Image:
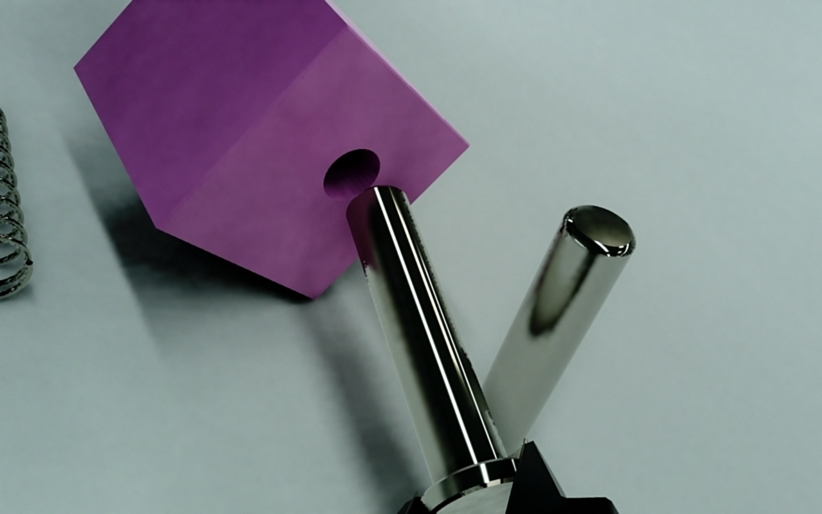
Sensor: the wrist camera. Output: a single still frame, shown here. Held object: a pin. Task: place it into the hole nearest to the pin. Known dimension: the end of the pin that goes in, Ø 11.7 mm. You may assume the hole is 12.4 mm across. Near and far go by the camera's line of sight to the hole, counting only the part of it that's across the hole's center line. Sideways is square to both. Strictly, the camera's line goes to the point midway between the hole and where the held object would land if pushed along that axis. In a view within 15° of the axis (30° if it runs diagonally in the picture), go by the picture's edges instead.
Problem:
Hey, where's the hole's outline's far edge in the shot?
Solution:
(364, 191)
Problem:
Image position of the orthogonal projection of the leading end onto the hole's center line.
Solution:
(379, 210)
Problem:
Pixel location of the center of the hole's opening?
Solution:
(352, 175)
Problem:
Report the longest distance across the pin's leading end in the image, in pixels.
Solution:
64
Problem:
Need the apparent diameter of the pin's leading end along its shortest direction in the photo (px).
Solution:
40
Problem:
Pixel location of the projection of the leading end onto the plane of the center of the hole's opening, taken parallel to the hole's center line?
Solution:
(347, 168)
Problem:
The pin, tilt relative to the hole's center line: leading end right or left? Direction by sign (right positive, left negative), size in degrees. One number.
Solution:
14
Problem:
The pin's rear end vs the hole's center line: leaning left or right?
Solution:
left
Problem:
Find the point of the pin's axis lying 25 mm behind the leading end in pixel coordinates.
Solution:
(414, 314)
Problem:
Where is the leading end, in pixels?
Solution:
(375, 203)
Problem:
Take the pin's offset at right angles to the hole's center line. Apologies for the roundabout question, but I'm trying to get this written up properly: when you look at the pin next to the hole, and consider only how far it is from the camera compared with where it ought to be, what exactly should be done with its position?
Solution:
Move it farther from the camera
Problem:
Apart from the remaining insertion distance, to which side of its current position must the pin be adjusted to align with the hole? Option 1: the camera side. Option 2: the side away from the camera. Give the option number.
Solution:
2
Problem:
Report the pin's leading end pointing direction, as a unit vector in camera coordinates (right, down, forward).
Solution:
[-0.29, -0.78, 0.56]
